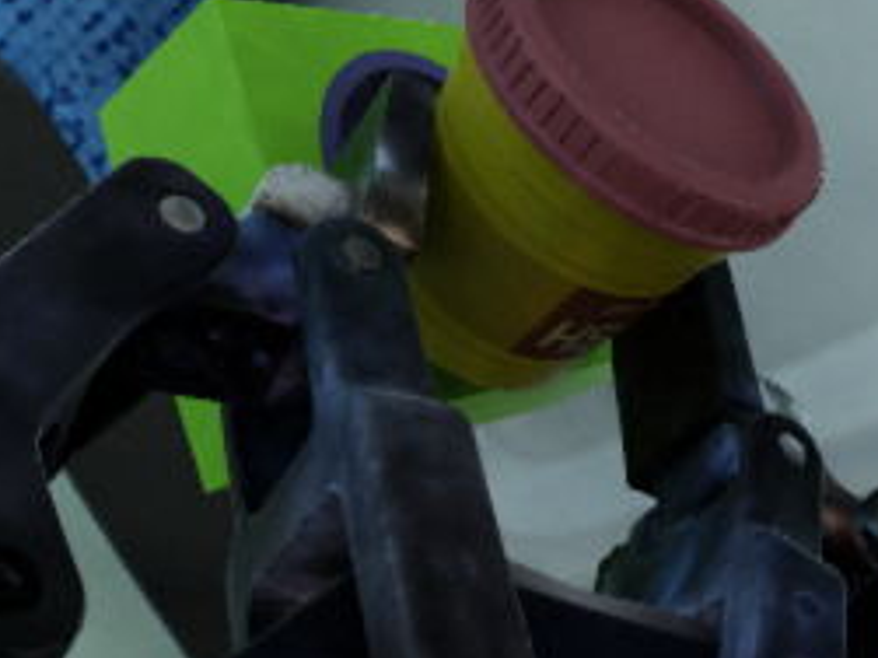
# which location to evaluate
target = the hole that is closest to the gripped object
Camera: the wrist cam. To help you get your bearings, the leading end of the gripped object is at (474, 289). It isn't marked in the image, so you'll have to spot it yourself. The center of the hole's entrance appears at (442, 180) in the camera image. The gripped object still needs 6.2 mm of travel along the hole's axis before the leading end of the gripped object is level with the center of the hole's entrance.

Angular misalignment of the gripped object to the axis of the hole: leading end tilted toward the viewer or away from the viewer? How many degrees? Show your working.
If it were straight, the gripped object would be seen about 50° from end-on
It's seen about 49° from end-on
Its back end leans 50 - 49 = 1° toward the viewer, so its leading end points away from the viewer
Final answer: 1 degree away
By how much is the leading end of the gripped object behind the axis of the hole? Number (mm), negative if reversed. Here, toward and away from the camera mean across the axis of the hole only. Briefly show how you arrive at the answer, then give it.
Leading end at (474, 289), hole at (442, 180)
Gap along the axis ≈ 6.2 mm
Pushed straight in, it lands at (447, 304)
Its miss has a component of 61.4 px toward the viewer
Scale that way ≈ 4.02 px/mm
Offset = 61.4 / 4.02 = 15.3 mm
Final answer: -15.3
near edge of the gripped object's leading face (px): (404, 340)
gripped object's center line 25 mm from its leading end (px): (563, 184)
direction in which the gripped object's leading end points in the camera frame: [-0.55, 0.67, 0.51]
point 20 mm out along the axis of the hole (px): (526, 123)
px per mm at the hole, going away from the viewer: 3.8
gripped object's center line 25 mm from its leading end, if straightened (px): (595, 219)
